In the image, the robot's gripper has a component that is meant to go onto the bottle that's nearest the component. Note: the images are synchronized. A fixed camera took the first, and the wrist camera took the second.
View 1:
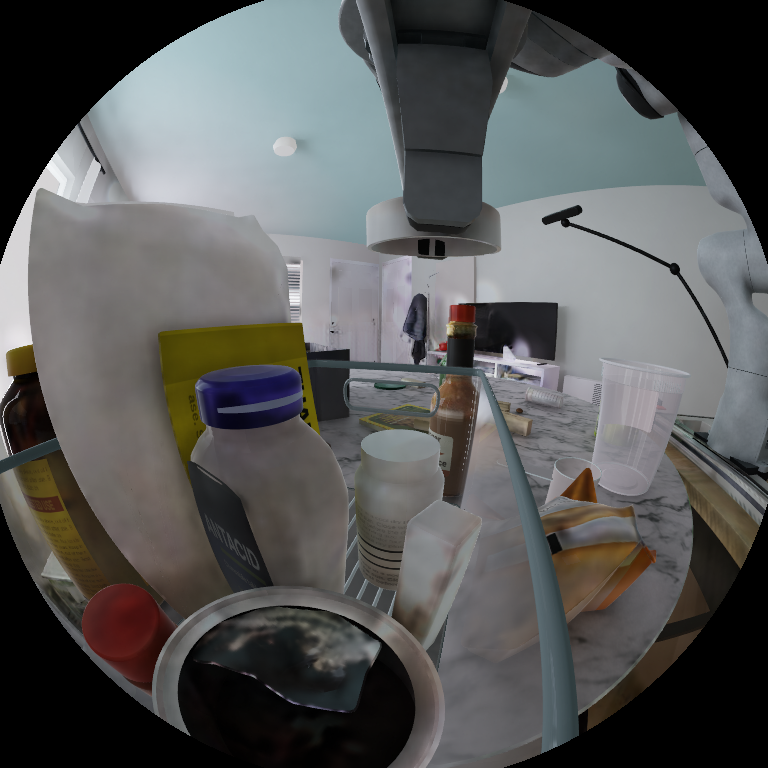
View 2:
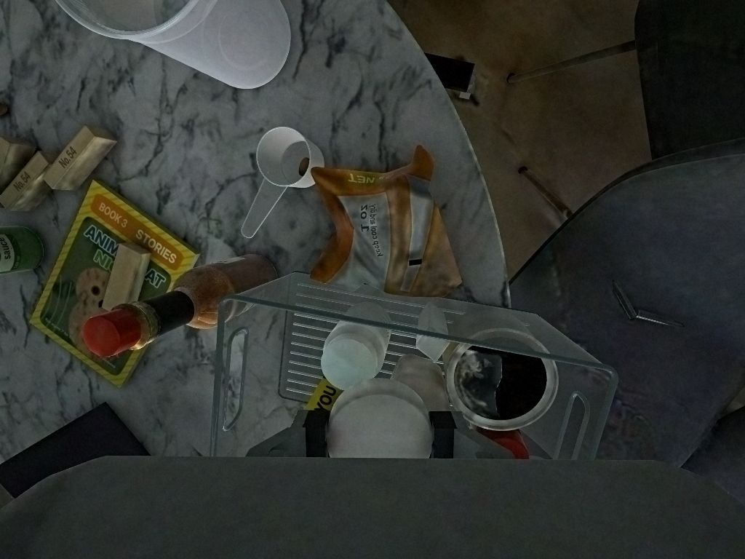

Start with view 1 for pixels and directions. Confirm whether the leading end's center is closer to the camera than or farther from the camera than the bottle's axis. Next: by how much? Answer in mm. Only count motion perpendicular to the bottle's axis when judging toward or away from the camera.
34.1 mm closer
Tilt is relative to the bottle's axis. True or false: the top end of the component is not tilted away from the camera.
True
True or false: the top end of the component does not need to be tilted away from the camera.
False
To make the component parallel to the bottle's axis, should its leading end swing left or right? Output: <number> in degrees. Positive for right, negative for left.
-1
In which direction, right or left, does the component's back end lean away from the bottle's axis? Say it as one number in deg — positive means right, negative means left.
-1
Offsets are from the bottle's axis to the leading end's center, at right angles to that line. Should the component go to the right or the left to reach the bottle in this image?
The left
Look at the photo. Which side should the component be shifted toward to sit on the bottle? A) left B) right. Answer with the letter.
A
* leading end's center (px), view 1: (434, 248)
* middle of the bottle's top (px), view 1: (400, 443)
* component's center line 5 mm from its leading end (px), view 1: (433, 235)
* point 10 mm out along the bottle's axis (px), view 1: (401, 425)
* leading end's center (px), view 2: (379, 423)
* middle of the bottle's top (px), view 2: (347, 365)
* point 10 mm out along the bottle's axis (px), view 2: (344, 371)
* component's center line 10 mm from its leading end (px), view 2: (379, 437)
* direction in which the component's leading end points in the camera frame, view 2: [0.01, -0.20, 0.98]
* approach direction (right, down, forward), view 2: [0.14, -0.19, 0.97]
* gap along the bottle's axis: 87.0 mm
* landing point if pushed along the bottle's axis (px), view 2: (394, 351)
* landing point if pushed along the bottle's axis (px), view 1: (425, 478)
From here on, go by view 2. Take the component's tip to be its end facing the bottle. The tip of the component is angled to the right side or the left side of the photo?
It is angled to the left side.
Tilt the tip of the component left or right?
Right
